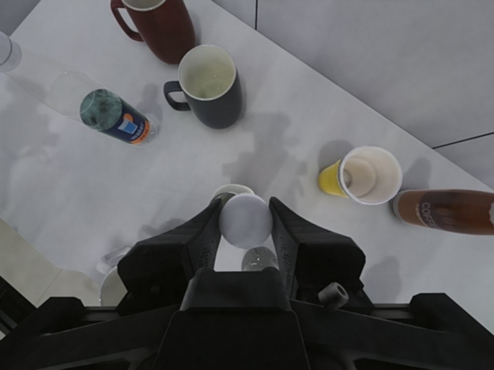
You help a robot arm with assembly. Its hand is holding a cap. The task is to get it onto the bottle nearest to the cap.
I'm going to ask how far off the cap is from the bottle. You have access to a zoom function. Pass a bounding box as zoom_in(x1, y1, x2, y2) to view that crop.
zoom_in(190, 190, 310, 310)
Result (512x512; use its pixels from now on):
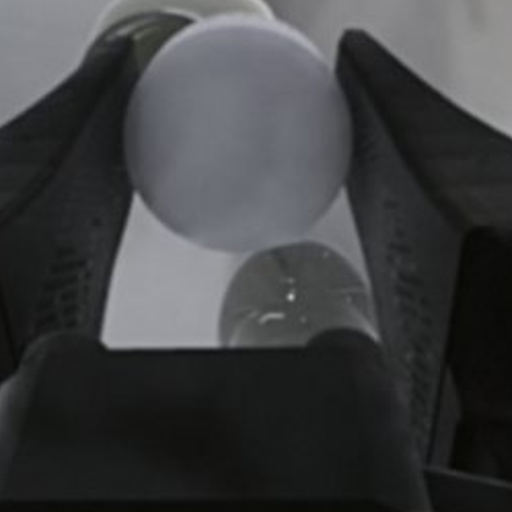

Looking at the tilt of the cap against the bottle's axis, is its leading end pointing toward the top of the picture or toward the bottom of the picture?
Up

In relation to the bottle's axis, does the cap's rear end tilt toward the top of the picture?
No

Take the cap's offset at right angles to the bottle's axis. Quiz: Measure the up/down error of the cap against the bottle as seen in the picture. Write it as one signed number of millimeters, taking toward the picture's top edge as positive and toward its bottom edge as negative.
-3 mm

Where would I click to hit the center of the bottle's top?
[157, 95]

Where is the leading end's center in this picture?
[239, 113]

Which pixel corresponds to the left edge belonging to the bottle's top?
[72, 94]

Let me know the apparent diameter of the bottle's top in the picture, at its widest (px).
171

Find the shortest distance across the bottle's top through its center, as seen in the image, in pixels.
166

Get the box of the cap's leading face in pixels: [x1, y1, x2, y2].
[138, 13, 340, 212]

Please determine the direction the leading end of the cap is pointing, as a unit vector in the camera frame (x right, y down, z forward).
[0.01, -0.05, 1.00]

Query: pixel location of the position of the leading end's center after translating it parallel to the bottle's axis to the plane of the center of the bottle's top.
[239, 111]

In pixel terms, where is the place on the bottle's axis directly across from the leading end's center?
[154, 97]
